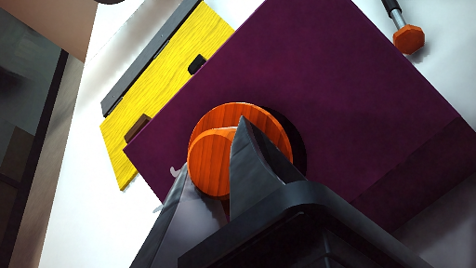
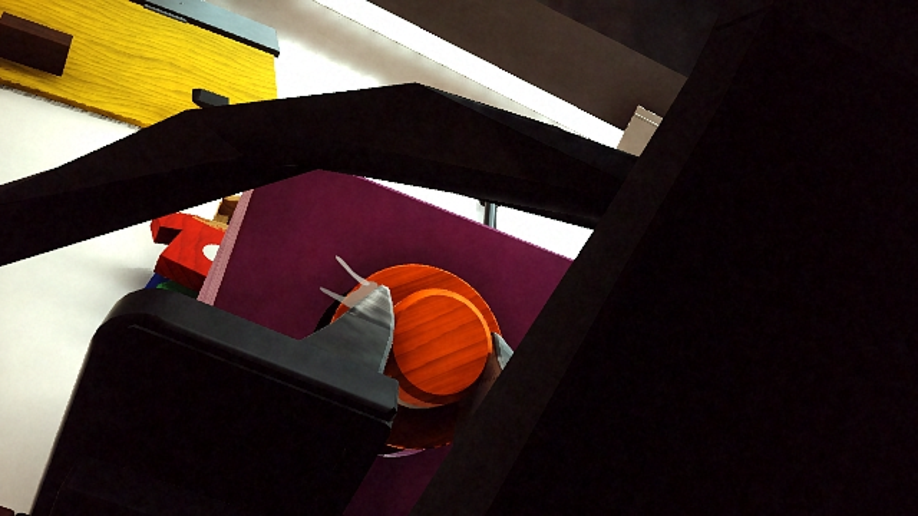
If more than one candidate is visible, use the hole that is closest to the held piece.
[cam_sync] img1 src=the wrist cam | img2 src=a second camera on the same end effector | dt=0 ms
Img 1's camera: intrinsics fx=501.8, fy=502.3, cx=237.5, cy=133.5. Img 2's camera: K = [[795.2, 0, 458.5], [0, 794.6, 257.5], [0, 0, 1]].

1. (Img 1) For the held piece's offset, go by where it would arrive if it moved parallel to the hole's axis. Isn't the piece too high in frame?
Yes

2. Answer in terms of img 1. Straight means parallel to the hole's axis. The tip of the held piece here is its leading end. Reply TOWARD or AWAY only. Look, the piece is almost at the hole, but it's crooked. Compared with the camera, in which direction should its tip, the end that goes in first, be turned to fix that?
AWAY

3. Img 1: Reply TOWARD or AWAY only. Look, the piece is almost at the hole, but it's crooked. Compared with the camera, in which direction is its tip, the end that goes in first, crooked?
TOWARD

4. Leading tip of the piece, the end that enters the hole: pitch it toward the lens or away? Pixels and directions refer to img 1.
Away
